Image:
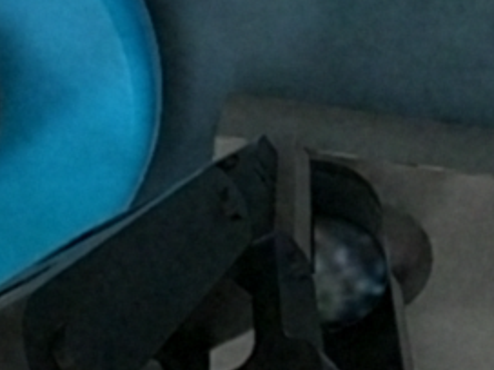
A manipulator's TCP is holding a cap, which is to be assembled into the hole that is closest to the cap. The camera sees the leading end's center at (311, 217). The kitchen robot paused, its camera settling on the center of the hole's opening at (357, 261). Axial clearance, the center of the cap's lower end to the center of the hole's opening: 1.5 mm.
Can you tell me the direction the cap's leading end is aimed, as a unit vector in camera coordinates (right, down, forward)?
[0.04, -0.42, 0.91]
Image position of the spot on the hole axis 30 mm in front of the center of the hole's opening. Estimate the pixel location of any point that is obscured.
(356, 366)
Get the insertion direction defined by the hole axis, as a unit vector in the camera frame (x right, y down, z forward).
[0.08, -0.40, 0.91]
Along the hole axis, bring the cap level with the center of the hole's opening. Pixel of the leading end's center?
(312, 213)
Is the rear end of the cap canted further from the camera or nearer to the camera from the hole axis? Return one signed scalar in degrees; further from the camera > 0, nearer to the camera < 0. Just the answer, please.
1.0
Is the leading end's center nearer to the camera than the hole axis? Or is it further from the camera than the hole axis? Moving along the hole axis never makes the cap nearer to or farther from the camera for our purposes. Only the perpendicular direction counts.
Nearer
